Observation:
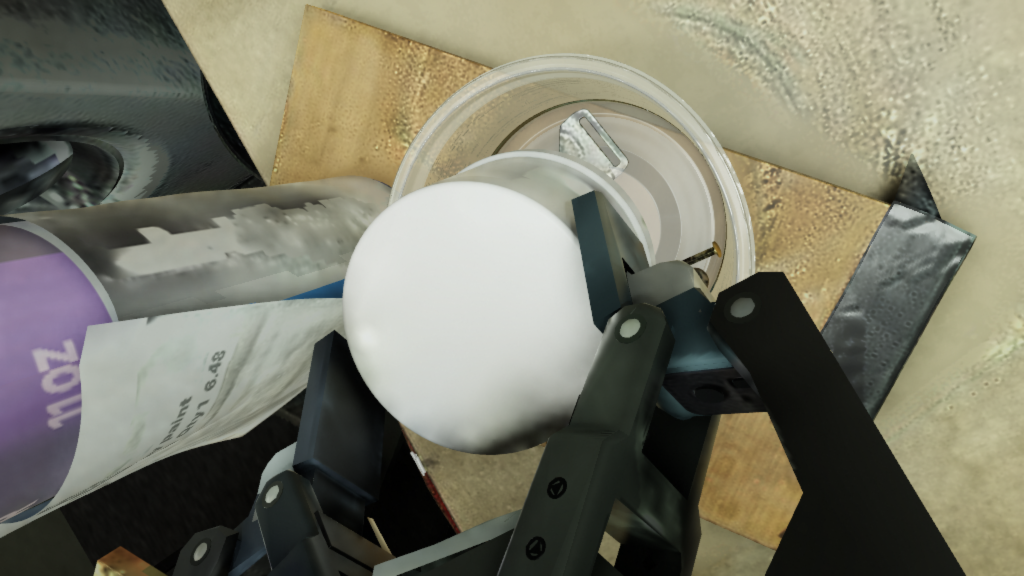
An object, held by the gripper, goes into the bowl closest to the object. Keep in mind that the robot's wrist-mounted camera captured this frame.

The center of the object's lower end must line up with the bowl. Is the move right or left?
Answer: Right

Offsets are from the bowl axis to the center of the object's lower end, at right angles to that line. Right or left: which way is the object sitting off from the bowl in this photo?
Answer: left

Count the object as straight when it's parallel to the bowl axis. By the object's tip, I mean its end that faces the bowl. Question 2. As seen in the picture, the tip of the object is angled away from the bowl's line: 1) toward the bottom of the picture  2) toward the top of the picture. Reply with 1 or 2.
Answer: 2

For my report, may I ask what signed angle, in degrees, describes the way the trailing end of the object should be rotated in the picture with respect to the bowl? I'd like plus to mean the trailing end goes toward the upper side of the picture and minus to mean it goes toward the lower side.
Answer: +2°

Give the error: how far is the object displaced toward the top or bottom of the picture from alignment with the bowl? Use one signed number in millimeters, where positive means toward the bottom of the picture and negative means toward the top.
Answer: +3 mm

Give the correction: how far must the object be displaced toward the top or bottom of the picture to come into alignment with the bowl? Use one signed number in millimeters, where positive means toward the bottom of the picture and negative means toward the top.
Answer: -3 mm

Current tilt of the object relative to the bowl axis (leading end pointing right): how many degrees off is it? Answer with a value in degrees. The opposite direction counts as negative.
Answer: -1
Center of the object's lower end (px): (535, 269)
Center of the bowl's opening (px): (555, 254)
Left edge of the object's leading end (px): (424, 263)
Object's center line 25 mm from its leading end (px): (511, 289)
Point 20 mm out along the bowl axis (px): (537, 266)
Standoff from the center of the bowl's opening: 9 mm
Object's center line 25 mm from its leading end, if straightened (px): (509, 286)
